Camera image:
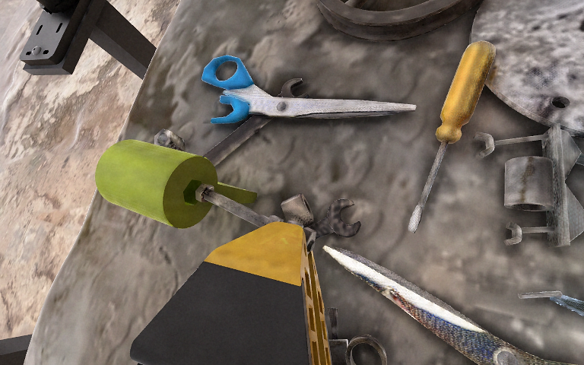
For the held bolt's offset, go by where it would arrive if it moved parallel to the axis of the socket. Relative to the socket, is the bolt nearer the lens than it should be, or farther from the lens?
Farther
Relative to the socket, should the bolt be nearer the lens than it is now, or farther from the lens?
Nearer
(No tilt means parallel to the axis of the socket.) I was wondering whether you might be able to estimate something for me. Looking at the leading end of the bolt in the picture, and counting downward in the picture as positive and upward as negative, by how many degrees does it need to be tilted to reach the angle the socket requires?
+8°
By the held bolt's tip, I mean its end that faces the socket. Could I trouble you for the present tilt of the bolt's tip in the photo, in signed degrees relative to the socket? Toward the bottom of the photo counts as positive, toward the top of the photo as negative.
-8°
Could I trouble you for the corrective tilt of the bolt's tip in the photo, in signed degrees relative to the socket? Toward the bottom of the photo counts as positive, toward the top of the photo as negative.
+8°
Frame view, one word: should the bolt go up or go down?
down
